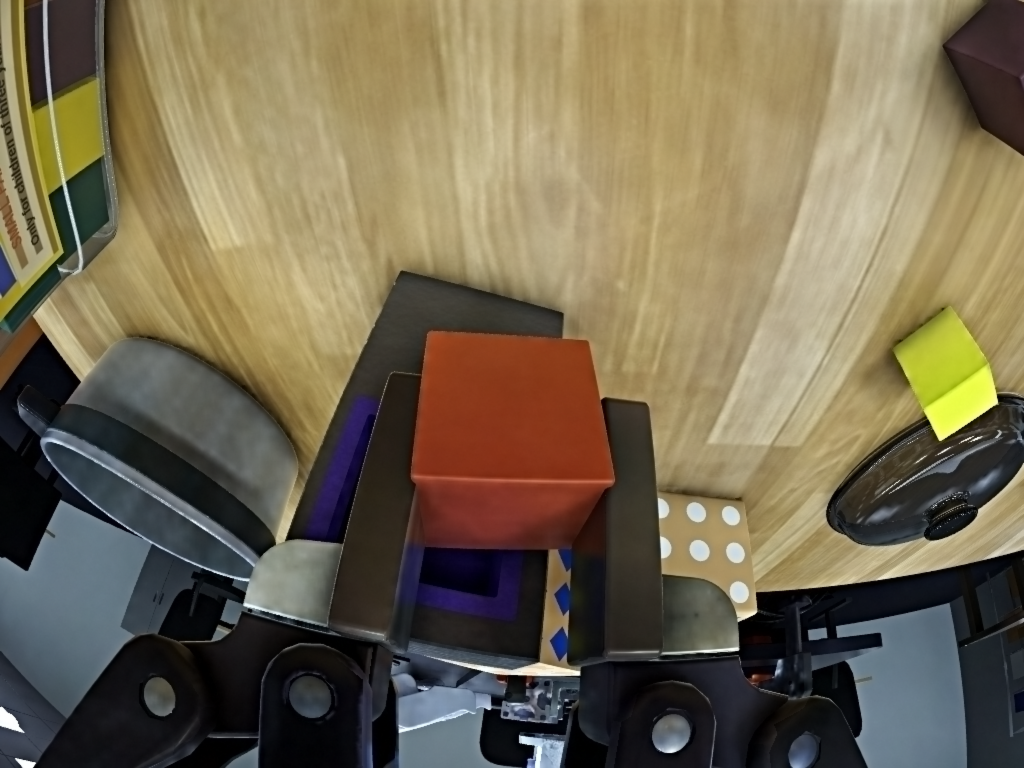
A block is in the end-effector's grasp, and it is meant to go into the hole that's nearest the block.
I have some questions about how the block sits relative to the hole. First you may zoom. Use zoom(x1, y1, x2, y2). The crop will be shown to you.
zoom(170, 218, 720, 768)
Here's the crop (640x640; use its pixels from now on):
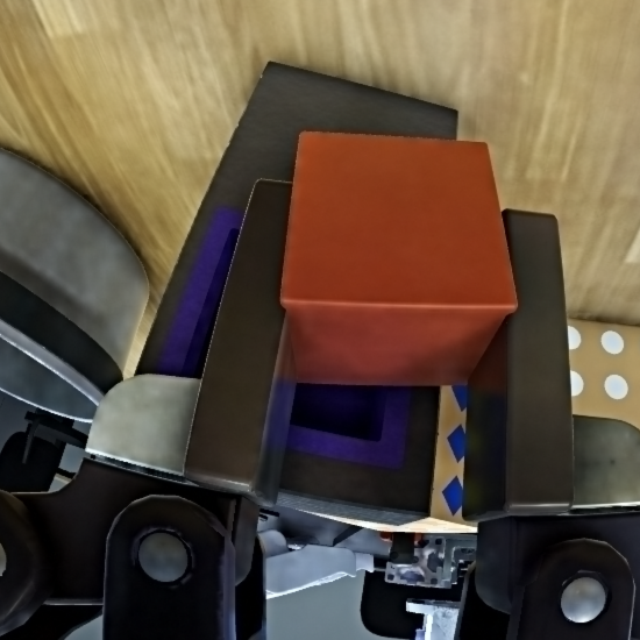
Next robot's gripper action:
Tilt the block's rear end 7.6° right, pivoting on its leading end. Roll it 8.3° clockwise, as seen from its rear end. Move the block 11 mm left and 7 mm towards the camera. Then slide it straight in.
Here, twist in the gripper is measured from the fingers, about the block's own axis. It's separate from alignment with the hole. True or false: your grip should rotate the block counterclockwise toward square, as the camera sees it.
False
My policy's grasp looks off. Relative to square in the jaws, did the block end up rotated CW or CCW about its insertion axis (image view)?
CCW
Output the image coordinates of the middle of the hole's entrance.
(297, 328)
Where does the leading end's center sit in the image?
(380, 309)
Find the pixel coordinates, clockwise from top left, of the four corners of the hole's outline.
(231, 227), (403, 270), (380, 442), (174, 393)
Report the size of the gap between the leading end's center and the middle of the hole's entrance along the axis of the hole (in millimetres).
2 mm
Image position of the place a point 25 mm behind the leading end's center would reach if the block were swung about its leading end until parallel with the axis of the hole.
(426, 214)
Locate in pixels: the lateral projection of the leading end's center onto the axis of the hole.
(299, 322)
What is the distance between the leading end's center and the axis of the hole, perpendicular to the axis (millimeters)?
13 mm
